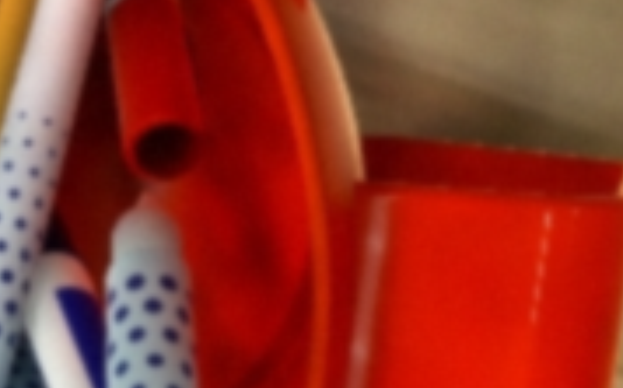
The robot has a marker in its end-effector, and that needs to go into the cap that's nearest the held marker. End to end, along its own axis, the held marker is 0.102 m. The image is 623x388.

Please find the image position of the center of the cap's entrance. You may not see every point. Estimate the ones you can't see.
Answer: x=167, y=151
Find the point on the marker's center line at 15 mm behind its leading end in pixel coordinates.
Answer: x=148, y=278
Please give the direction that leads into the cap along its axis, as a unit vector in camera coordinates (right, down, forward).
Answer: [-0.11, -0.81, 0.58]
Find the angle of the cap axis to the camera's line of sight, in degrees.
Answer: 40°
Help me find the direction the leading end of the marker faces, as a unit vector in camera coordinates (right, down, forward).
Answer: [-0.03, -0.81, 0.59]
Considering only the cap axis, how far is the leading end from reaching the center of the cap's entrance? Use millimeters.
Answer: 15 mm
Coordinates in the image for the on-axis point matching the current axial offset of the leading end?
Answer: x=180, y=226
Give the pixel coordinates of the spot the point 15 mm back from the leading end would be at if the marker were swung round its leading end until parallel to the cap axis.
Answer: x=158, y=278
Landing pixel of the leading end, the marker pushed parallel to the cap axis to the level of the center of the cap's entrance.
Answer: x=134, y=118
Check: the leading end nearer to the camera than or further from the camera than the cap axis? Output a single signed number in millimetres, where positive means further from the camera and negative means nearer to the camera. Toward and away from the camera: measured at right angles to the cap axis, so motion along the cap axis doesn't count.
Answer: -6
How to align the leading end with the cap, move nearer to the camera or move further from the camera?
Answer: Further
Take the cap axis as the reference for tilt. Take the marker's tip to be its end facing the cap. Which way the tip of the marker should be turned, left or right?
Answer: It should be turned to the left.
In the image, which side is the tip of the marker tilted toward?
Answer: Right
